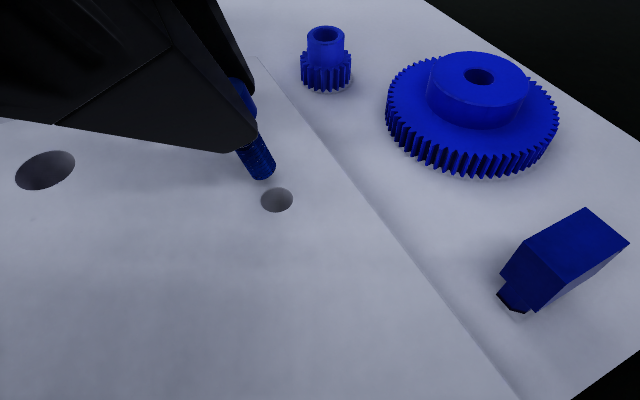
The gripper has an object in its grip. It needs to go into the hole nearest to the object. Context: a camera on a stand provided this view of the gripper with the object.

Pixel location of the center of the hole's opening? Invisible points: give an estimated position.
[276, 199]

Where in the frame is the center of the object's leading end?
[263, 169]

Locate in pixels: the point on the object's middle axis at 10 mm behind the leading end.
[249, 146]

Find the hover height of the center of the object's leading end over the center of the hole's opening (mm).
4.5

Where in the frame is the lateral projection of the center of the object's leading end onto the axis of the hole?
[275, 189]

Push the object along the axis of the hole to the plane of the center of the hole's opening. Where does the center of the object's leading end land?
[265, 179]

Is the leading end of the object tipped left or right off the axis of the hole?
right

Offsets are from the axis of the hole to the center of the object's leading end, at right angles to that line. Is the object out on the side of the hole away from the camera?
Yes

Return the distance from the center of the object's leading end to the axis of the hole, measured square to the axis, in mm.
8.6
